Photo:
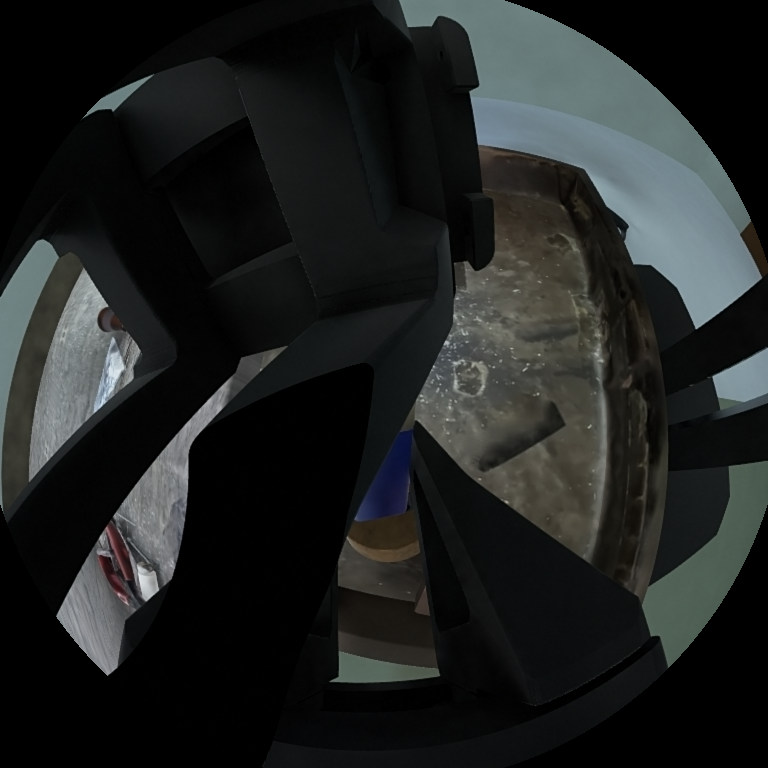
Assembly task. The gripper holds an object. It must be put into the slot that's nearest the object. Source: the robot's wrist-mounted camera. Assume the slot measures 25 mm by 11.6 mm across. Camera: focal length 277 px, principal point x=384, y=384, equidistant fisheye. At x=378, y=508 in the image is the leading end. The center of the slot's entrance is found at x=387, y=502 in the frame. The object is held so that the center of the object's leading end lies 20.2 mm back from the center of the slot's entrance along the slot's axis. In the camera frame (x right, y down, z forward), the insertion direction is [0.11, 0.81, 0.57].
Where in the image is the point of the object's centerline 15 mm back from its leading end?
x=377, y=495
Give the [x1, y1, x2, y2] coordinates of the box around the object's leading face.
[352, 495, 405, 522]
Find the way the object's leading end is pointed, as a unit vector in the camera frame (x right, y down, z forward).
[0.01, 0.75, 0.67]
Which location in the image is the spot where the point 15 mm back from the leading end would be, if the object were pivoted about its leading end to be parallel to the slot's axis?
x=374, y=491
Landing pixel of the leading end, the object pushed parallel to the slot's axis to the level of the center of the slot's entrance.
x=383, y=527
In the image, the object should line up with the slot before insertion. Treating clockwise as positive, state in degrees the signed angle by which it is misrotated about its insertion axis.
-11°
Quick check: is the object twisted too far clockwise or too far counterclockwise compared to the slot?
counterclockwise
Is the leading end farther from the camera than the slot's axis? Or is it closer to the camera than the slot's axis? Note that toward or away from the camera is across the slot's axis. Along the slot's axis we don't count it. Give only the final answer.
Closer
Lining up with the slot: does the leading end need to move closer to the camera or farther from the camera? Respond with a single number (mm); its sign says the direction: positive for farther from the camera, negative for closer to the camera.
14.3
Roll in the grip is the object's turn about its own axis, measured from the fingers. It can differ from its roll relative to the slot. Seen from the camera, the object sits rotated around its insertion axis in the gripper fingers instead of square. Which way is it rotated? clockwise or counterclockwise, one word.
counterclockwise
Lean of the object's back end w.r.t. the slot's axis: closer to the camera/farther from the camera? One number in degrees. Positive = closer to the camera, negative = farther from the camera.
8
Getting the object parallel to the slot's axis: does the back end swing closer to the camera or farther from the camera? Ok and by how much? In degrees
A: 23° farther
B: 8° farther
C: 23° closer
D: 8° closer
B
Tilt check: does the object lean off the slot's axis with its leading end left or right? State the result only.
Left
